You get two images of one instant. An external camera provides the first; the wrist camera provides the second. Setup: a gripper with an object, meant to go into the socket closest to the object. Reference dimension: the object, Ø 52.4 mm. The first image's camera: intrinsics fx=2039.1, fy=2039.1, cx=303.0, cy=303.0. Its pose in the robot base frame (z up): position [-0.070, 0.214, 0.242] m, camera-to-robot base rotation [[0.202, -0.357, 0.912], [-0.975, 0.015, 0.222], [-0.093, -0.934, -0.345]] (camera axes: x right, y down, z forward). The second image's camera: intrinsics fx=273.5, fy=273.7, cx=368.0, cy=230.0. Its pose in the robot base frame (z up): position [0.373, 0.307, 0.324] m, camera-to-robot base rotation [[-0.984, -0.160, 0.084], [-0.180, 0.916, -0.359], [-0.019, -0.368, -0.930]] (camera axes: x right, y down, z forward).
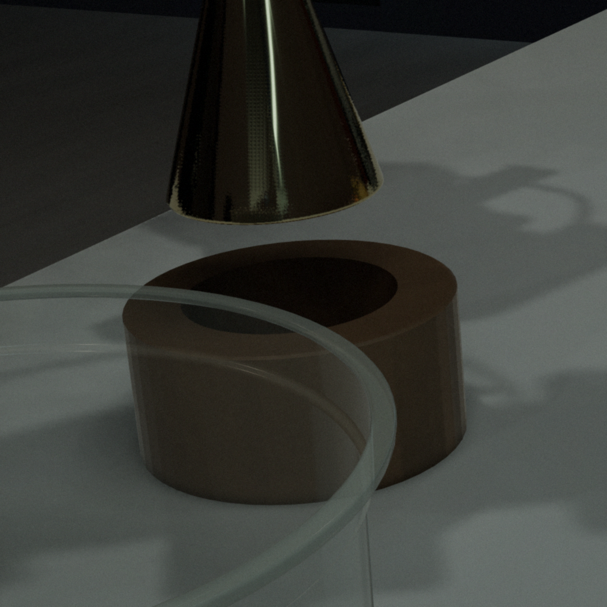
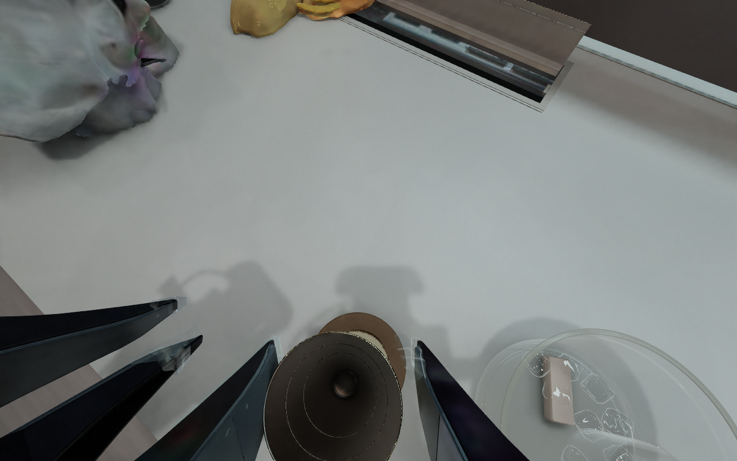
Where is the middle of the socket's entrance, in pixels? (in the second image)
(356, 363)
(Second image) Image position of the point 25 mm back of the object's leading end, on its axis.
(352, 371)
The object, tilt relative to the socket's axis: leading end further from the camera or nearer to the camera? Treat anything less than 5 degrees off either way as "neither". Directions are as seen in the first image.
neither
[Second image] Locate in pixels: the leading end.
(354, 367)
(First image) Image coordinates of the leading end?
(274, 189)
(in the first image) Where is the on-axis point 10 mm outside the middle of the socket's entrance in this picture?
(285, 255)
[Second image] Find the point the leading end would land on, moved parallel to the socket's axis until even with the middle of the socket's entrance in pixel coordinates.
(356, 364)
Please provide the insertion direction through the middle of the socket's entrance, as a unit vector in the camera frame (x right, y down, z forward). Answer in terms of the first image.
[0.09, 0.93, 0.35]
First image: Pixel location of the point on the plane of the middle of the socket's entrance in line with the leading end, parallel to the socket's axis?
(285, 294)
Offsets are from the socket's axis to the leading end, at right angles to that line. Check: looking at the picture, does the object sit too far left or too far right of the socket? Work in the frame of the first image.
Too far left
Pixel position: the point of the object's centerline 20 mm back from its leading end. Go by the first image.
(266, 108)
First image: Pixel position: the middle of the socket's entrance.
(289, 293)
